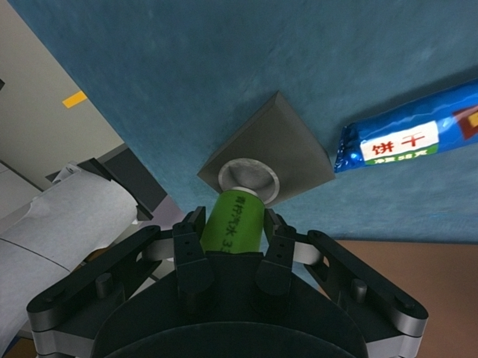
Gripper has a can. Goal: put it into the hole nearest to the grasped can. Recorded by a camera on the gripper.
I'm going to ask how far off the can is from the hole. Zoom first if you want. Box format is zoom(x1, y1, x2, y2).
zoom(180, 140, 320, 280)
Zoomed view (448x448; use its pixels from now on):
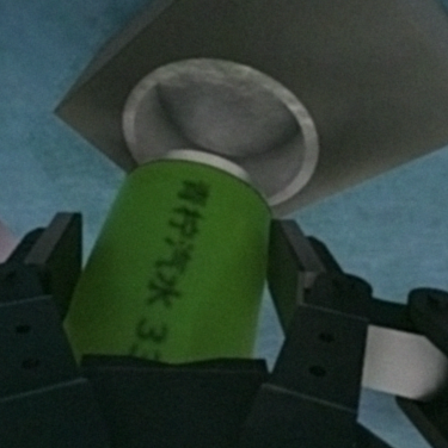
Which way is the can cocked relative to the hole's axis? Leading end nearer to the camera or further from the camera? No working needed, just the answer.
Nearer
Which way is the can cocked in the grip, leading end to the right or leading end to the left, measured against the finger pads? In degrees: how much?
14° right
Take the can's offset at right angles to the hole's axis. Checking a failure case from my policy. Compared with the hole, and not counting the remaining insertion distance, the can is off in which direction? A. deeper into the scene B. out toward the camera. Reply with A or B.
A
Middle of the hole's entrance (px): (216, 143)
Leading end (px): (199, 196)
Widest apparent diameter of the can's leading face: 139 px
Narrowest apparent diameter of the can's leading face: 81 px
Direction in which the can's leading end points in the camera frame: [0.24, -0.69, 0.68]
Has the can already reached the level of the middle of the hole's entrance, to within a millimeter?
No
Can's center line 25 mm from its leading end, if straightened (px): (181, 252)
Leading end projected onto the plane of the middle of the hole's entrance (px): (203, 183)
